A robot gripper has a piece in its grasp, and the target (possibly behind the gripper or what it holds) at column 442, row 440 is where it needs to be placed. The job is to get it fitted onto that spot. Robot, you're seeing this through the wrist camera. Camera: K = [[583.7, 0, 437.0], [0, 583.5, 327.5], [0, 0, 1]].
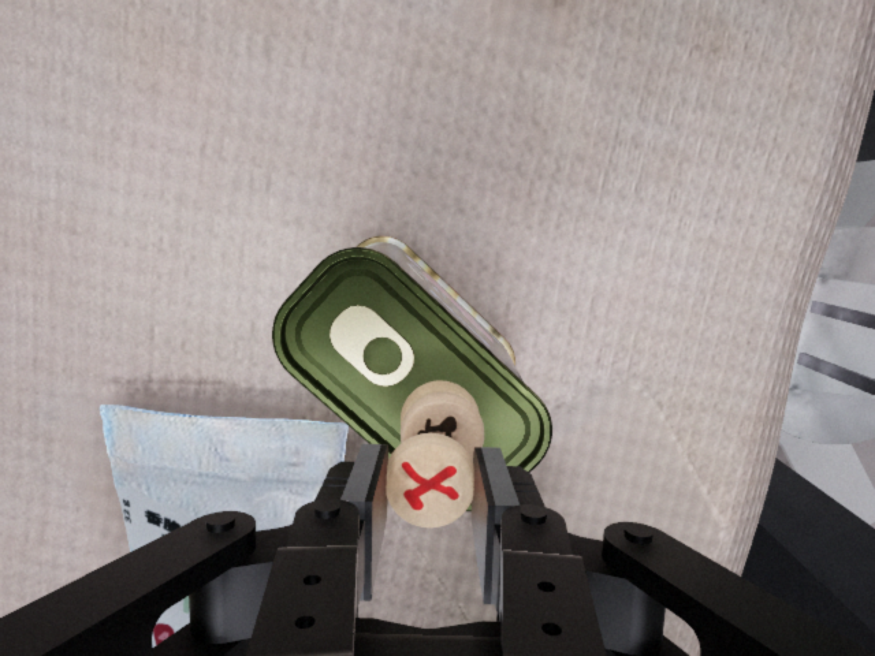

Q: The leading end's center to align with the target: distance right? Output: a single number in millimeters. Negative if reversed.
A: +3.5
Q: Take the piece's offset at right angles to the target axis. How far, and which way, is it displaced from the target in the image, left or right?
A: 3.5 mm left
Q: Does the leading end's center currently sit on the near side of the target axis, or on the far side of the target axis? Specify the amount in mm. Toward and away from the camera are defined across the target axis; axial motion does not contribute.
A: 6.2 mm to the far side
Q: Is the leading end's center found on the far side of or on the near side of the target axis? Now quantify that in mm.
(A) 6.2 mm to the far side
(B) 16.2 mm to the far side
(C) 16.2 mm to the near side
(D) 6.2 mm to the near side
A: A
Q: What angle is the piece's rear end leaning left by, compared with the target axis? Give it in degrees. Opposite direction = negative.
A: 0
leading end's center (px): x=430, y=472
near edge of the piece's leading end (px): x=430, y=431
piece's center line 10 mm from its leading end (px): x=429, y=487
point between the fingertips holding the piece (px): x=430, y=491
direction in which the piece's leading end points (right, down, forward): [0.00, -0.15, 0.99]
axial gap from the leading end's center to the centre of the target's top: 7.7 mm
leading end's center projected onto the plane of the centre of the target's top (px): x=430, y=460
